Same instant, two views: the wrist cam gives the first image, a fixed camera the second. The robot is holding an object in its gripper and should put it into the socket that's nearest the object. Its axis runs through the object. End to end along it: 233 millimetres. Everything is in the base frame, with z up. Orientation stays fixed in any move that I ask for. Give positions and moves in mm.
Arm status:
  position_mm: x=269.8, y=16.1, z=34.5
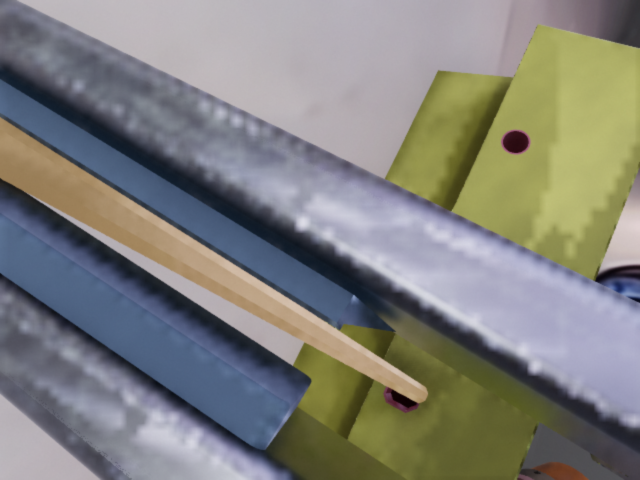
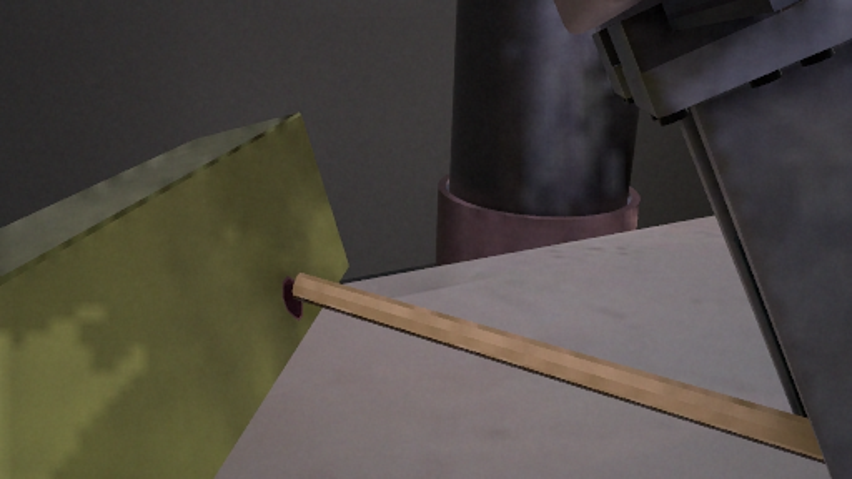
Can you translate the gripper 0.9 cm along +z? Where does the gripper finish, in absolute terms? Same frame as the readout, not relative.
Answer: x=269.8, y=16.1, z=43.5
